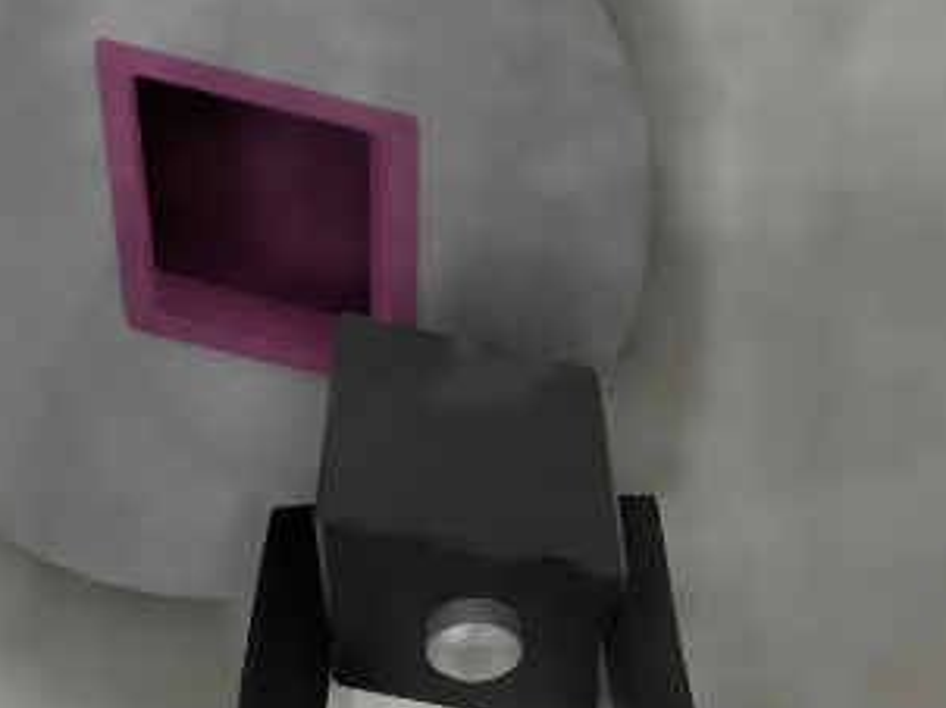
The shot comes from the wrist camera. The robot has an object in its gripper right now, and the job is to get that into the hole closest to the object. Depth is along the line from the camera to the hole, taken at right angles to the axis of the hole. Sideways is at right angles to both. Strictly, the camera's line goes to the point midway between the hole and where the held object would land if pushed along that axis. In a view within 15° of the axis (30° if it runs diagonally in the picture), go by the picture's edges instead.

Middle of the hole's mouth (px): [265, 228]
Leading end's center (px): [466, 426]
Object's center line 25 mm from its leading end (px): [467, 639]
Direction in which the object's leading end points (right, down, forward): [-0.03, -0.62, 0.79]

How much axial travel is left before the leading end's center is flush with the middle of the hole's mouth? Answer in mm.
Unclear from nearly end-on: about 7 to 21 mm. A side view would settle it.
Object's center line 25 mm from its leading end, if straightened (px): [529, 539]
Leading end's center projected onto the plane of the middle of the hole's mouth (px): [438, 376]

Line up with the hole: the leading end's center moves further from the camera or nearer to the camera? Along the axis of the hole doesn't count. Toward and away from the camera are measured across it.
Nearer

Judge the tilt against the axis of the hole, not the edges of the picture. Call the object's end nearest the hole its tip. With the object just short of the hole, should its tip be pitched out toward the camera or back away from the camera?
Back away from the camera

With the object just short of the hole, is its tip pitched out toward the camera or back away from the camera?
Out toward the camera

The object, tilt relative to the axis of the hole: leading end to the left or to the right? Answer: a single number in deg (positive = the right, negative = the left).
19

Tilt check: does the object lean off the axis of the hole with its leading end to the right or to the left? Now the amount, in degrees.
Right, 19°

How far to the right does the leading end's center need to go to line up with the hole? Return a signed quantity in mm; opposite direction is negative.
-11
